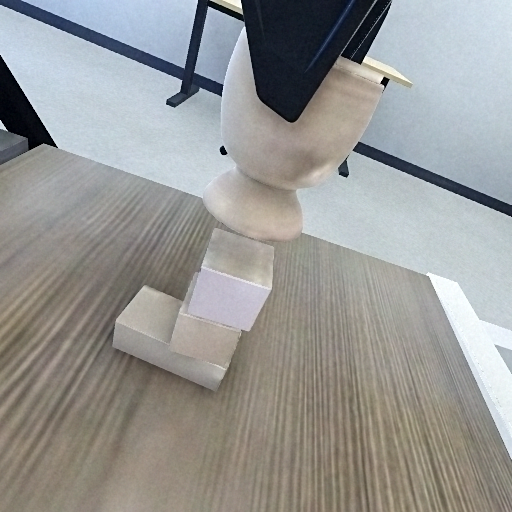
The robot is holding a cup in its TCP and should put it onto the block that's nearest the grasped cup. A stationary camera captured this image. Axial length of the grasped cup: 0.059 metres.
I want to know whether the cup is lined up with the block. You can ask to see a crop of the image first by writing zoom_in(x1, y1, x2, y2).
zoom_in(100, 70, 350, 320)
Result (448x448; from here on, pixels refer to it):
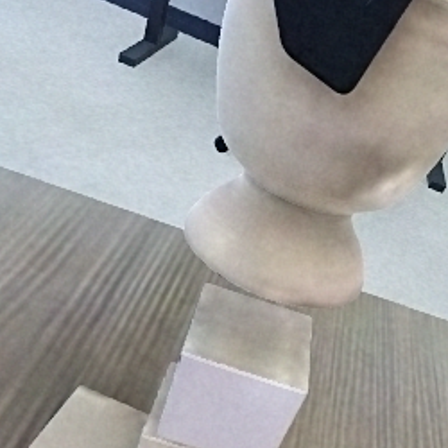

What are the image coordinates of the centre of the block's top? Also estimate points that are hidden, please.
(254, 331)

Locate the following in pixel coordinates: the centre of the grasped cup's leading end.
(274, 255)

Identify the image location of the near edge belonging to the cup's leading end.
(255, 296)

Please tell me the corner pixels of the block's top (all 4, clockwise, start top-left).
(205, 278), (315, 316), (310, 391), (181, 350)

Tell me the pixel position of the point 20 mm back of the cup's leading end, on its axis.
(306, 170)

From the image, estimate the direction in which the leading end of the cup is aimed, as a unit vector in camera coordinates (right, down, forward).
[-0.34, 0.79, 0.52]

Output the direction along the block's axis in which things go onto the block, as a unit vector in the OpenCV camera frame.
[-0.33, 0.74, 0.59]

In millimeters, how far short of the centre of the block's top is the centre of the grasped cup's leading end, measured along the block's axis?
21 mm

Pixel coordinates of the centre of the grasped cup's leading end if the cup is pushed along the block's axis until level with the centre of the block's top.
(245, 325)

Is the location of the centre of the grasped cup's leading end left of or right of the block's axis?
Left

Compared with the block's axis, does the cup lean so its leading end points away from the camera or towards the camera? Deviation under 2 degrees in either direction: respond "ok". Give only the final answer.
Towards

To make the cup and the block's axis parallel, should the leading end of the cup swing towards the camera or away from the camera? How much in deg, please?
5 degrees away

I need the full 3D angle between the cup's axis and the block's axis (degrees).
5
